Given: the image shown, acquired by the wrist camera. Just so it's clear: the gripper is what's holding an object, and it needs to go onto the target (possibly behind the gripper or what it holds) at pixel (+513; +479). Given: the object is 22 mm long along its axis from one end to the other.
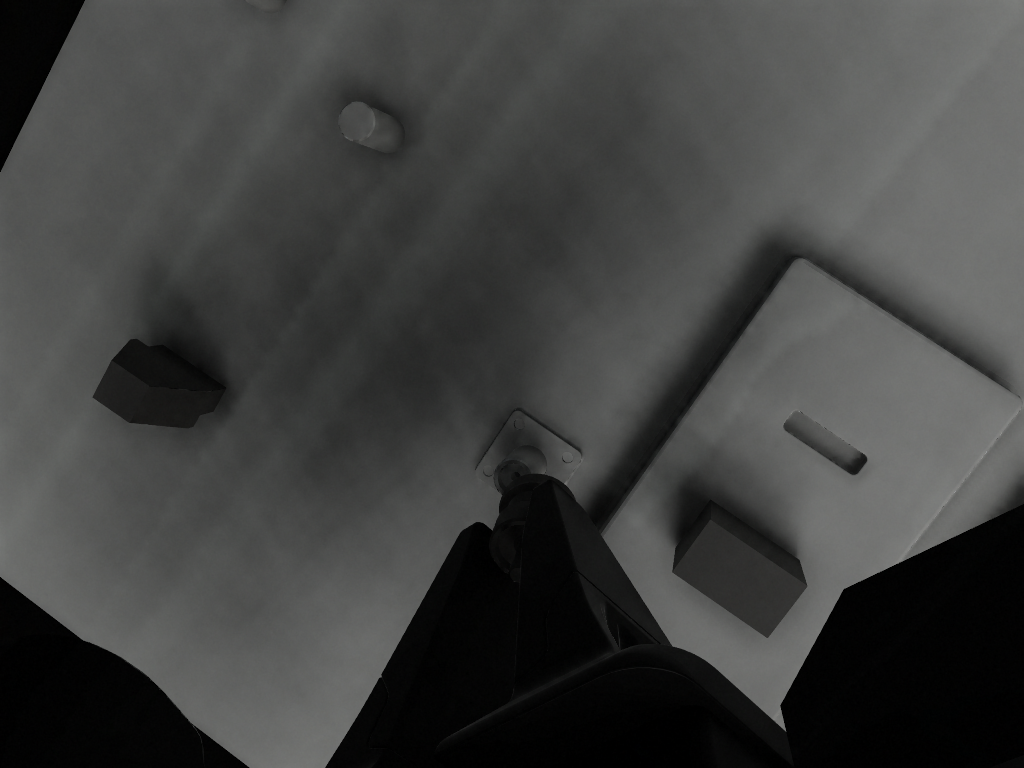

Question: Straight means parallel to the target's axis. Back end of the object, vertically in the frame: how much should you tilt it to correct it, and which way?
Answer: 18.8°, up
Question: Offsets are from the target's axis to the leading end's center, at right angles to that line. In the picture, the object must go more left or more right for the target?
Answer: More left
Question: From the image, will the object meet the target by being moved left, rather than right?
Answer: Yes
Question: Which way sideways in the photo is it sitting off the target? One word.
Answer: right
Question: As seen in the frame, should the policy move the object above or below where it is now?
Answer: Above
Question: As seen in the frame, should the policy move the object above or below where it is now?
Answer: Above
